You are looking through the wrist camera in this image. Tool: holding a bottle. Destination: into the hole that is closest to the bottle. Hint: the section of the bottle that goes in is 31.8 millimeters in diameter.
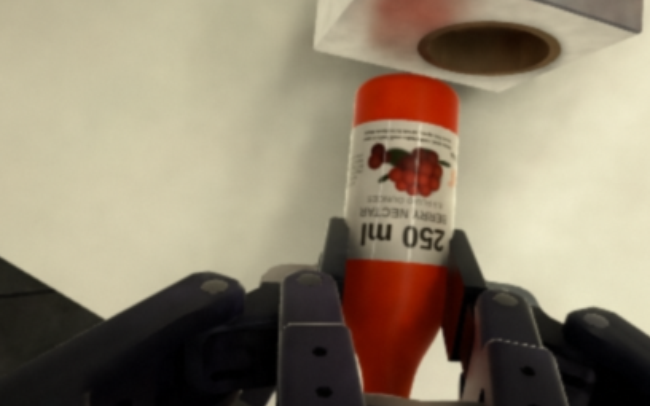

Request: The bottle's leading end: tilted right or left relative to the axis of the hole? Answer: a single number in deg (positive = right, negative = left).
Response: -1

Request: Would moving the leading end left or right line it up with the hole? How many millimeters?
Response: 22.2 mm right

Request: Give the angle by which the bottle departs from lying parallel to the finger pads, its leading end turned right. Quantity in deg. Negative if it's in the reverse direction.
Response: -2

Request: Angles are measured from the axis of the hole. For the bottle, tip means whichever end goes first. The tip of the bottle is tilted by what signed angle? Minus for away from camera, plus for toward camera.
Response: -5°

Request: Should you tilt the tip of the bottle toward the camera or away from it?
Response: toward

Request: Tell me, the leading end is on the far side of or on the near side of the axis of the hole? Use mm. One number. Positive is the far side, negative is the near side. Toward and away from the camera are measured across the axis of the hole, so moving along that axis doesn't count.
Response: 12.9

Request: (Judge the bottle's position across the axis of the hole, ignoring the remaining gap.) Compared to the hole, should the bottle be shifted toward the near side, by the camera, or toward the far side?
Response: Toward the near side, 12.9 mm.
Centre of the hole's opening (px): (487, 52)
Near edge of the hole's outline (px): (494, 26)
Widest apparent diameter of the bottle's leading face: 98 px
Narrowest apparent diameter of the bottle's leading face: 38 px
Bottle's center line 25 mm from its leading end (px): (402, 170)
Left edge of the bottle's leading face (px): (359, 89)
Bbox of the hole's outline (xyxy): [427, 26, 549, 72]
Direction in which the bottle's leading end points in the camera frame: [0.07, -0.98, 0.17]
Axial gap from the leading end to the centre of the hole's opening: 8.3 mm
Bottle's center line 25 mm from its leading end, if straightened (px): (401, 171)
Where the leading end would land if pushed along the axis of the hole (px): (409, 64)
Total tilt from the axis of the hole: 5°
